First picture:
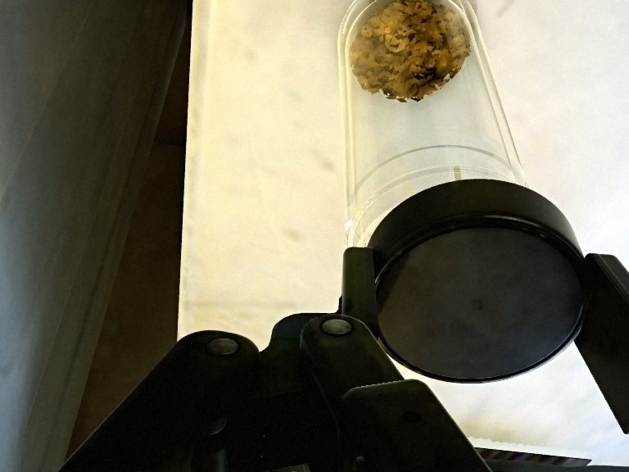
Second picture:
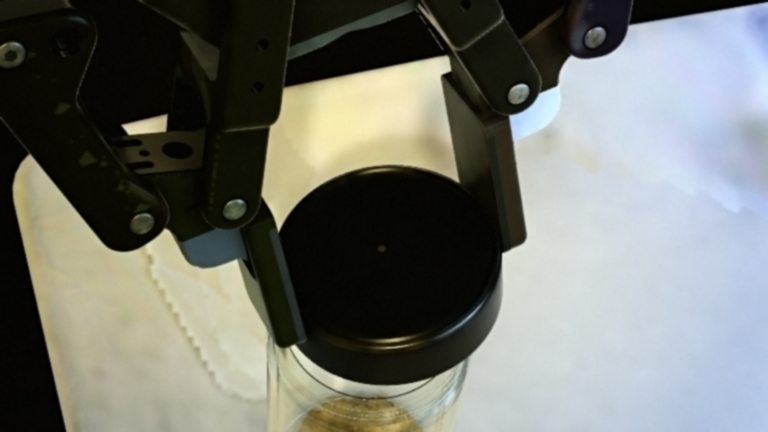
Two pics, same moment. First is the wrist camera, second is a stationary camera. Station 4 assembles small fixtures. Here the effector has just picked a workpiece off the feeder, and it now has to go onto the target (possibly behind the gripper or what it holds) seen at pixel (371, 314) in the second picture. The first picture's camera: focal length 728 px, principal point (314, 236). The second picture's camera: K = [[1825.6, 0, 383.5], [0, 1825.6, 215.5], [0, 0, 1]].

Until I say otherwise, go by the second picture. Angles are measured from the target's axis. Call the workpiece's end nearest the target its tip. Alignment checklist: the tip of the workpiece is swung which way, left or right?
right

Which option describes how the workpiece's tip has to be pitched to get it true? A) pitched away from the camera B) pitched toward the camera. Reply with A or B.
A

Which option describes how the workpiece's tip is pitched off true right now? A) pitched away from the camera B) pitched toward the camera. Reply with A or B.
B

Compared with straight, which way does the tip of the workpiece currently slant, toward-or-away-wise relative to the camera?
Toward the camera

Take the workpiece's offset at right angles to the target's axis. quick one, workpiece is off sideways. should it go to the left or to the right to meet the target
to the left

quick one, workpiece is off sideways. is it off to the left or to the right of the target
to the right

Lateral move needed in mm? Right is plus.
-3.9 mm

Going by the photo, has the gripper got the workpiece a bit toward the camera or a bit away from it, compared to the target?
A bit away from the camera, 4.0 mm.
